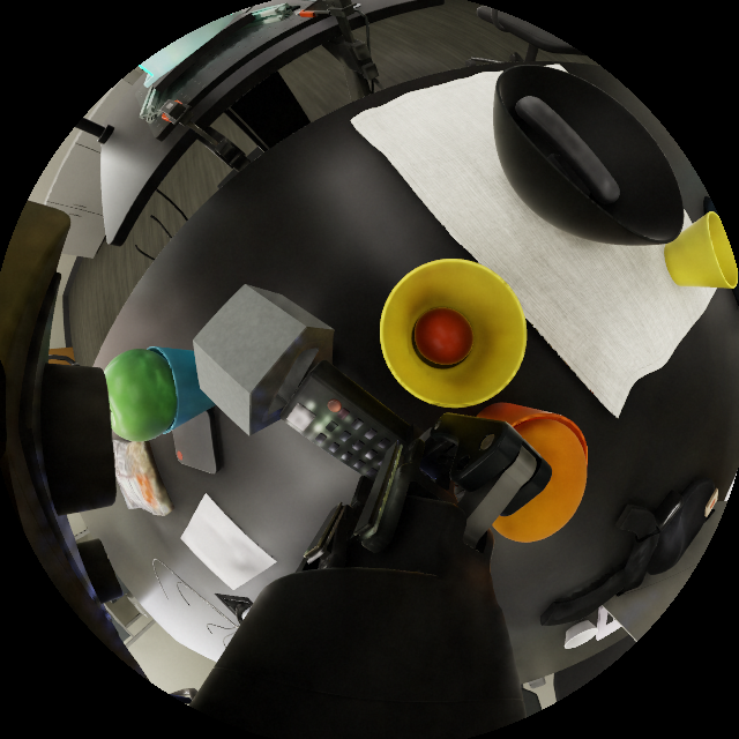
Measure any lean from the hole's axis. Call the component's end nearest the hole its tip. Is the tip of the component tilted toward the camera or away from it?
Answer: toward

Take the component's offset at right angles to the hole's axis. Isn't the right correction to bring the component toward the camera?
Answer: Yes
